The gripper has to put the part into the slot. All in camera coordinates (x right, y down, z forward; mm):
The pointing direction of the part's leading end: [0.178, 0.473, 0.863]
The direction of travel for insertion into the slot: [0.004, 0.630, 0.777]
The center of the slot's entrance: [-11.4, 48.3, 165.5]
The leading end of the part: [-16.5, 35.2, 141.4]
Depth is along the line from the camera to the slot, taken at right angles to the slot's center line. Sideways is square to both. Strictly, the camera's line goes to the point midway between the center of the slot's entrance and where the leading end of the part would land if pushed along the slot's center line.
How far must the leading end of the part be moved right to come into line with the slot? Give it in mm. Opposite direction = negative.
6
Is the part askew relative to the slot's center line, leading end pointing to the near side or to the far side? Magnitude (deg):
far side, 7.8 deg
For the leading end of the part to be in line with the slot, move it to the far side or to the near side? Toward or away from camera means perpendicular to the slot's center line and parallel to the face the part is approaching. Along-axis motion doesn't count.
far side
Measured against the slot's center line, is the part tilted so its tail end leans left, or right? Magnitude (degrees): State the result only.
left, 12.0 deg
